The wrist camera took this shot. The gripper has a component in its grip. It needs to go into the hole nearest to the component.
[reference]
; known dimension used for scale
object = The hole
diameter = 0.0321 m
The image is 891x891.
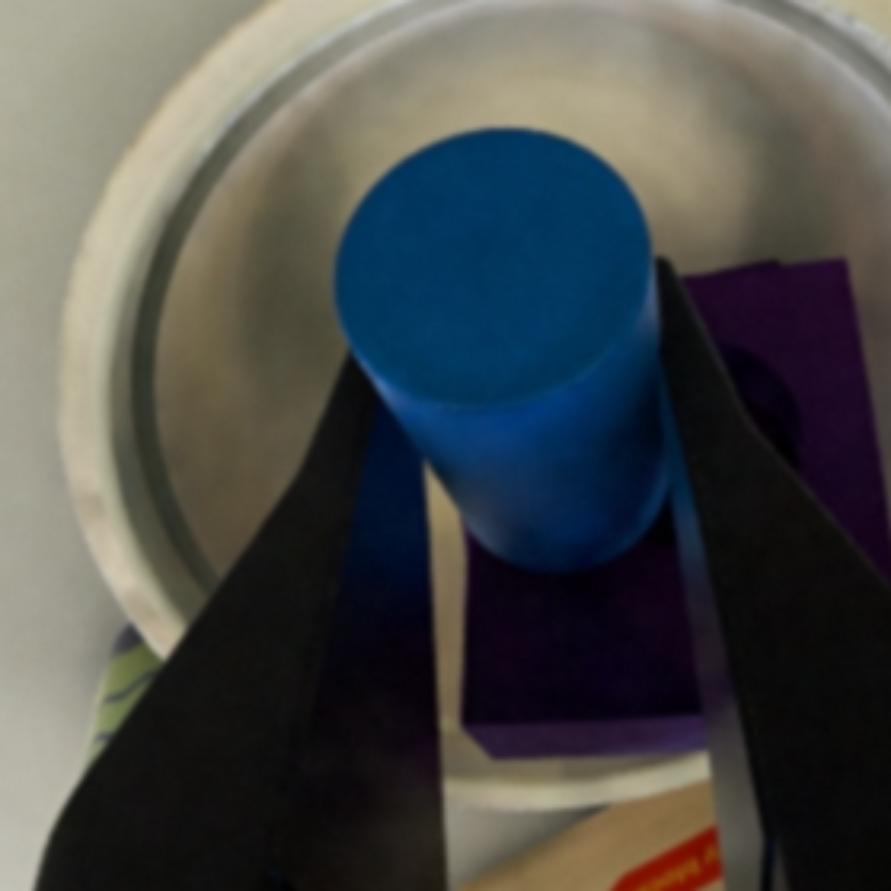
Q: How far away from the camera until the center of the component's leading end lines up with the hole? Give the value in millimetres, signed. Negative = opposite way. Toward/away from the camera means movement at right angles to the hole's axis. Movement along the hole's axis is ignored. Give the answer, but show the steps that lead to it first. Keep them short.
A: Leading end at [560, 468], hole at [687, 437]
Gap along the axis ≈ 3.4 mm
Pushed straight in, it lands at [564, 478]
Its miss has a component of 10.5 px toward the camera
Scale that way ≈ 6.48 px/mm
Offset = 10.5 / 6.48 = 1.6 mm
Final answer: +1.6
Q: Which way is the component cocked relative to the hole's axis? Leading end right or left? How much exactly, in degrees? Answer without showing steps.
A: left, 1°
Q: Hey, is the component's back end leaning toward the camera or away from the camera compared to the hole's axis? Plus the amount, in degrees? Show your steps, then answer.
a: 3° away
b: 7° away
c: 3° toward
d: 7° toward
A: Leading end at [560, 468]
50 mm back along its center line: [504, 303]
If it were straight, that would be at [484, 251]
The difference has a component of 52.9 px toward the camera
At about 8.16 px/mm, that's 52.9 / 8.16 = 6.5 mm
Its back end leans asin(6.5 / 50) = 7° that way, so its leading end points away from the camera
Final answer: d
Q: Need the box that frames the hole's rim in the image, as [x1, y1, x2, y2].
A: [572, 338, 802, 545]
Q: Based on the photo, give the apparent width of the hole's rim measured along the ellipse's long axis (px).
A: 232 px
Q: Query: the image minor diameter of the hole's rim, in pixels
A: 206 px
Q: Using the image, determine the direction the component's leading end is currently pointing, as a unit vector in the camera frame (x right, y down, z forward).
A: [0.21, 0.49, 0.84]
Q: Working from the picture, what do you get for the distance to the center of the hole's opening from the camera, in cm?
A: 16.4 cm
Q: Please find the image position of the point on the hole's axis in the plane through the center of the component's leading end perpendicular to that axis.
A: [685, 426]
